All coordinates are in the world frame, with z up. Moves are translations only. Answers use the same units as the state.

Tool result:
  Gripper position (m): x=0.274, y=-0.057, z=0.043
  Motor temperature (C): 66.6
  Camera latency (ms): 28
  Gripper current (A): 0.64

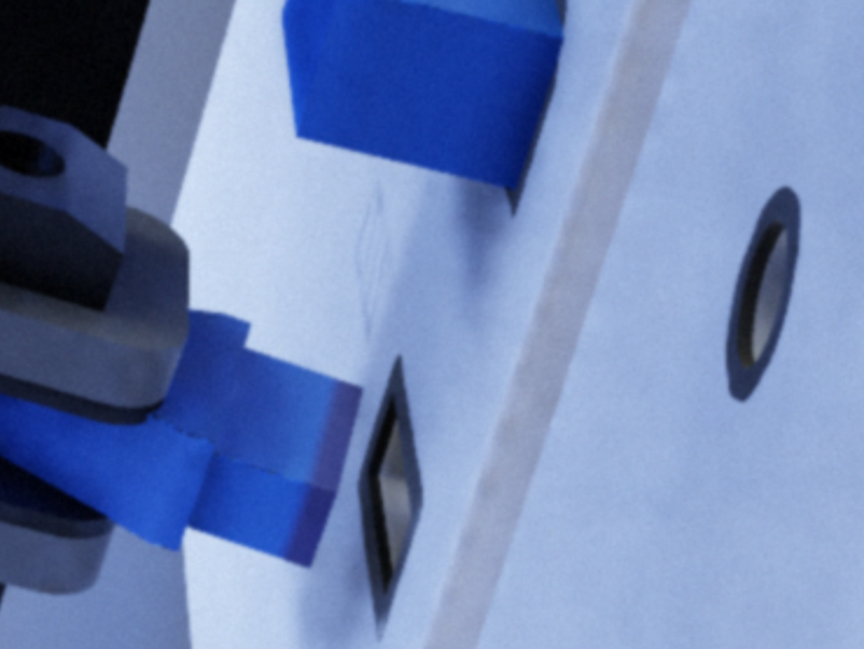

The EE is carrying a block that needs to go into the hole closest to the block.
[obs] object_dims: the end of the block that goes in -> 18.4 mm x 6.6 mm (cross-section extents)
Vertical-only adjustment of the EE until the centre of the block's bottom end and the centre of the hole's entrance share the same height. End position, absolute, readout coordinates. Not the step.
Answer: x=0.274, y=-0.057, z=0.038

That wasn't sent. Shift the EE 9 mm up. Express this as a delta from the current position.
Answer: x=0.000, y=0.000, z=0.009
